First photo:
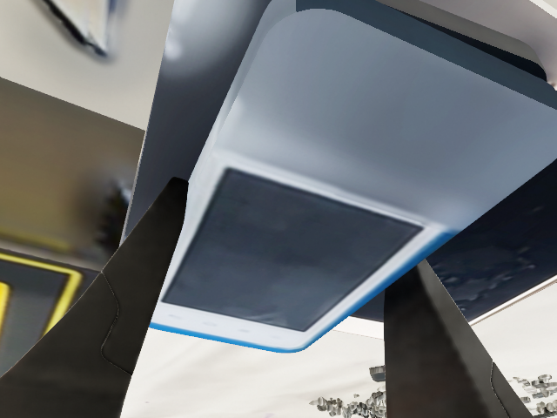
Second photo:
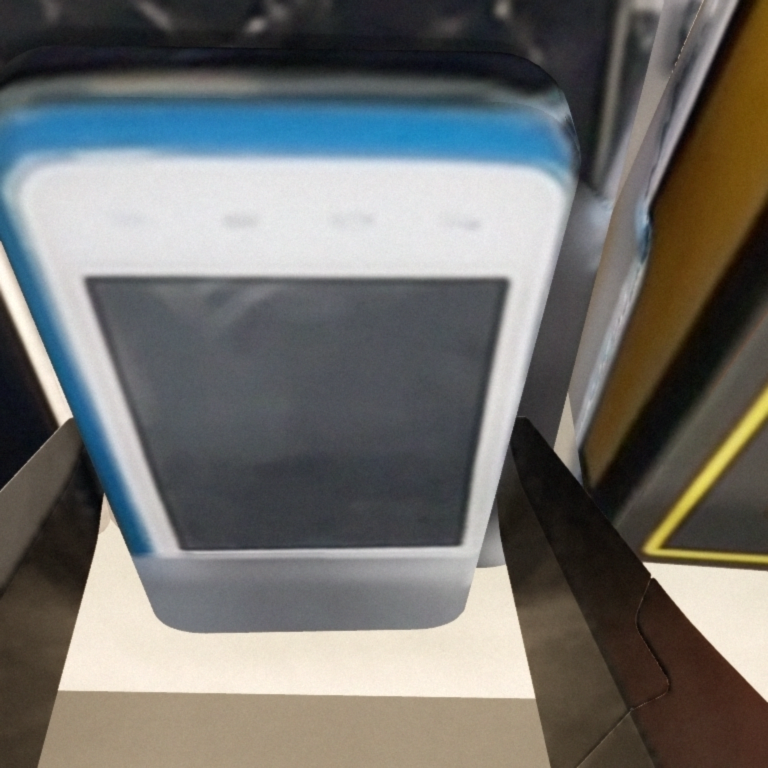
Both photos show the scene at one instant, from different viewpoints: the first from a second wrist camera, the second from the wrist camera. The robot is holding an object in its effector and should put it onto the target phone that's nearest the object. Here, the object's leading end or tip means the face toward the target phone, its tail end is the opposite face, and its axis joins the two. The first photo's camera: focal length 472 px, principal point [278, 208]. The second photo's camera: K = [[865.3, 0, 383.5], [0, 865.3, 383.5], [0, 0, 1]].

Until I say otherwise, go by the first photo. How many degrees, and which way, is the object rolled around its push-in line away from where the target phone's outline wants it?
3° clockwise.
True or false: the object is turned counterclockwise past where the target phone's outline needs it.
False
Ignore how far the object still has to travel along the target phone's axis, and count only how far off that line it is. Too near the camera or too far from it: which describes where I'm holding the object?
Too near the camera.
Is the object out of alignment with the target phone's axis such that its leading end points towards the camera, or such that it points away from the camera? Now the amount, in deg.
1° away
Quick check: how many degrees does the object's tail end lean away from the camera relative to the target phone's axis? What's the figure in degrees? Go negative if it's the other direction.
-1
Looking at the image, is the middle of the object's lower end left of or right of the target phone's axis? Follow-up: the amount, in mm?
7 mm right
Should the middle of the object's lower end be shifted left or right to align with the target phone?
left
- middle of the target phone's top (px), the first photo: [268, 230]
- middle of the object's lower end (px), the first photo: [294, 223]
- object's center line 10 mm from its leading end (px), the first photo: [294, 255]
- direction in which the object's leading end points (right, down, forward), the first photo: [0.03, -0.79, 0.62]
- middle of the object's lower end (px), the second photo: [302, 411]
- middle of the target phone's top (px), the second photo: [326, 362]
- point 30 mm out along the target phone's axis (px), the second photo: [315, 540]
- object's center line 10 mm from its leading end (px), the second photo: [300, 465]
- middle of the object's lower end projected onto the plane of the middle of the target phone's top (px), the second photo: [303, 398]
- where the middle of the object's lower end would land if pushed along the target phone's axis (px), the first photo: [294, 215]
